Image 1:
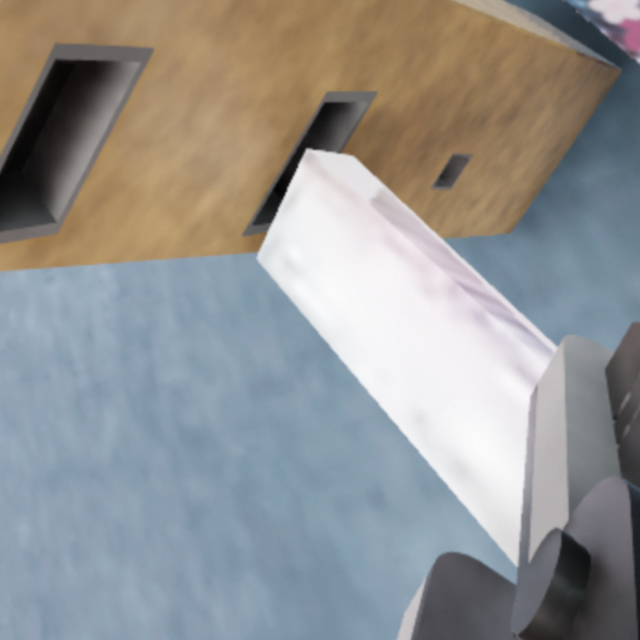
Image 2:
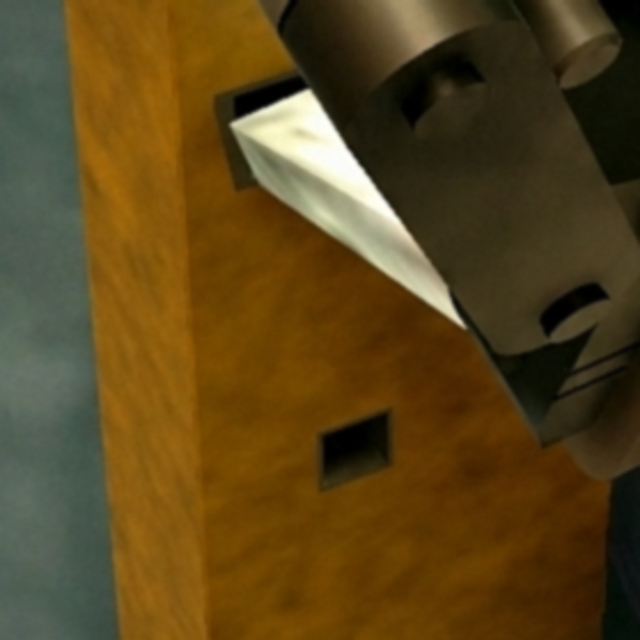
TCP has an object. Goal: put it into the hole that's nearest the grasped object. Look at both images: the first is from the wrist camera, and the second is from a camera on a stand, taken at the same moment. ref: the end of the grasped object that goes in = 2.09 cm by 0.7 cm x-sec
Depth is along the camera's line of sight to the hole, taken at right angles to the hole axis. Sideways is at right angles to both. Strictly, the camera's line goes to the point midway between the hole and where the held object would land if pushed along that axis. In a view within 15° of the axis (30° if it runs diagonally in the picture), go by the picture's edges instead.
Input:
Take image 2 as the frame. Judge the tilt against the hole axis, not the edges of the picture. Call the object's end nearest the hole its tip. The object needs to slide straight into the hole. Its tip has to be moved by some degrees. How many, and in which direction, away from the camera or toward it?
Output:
10 degrees, toward the camera.
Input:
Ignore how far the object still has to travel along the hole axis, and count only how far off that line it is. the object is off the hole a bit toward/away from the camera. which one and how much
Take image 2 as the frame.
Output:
toward, 5.2 mm
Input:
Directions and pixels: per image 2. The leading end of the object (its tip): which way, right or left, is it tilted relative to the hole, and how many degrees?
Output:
Left, 12°
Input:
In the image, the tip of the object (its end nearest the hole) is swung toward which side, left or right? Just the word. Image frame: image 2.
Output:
left
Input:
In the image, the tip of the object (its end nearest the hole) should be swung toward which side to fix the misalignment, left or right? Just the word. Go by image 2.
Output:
right
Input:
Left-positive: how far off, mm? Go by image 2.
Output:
3.0 mm
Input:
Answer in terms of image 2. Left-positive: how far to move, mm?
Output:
-3.0 mm
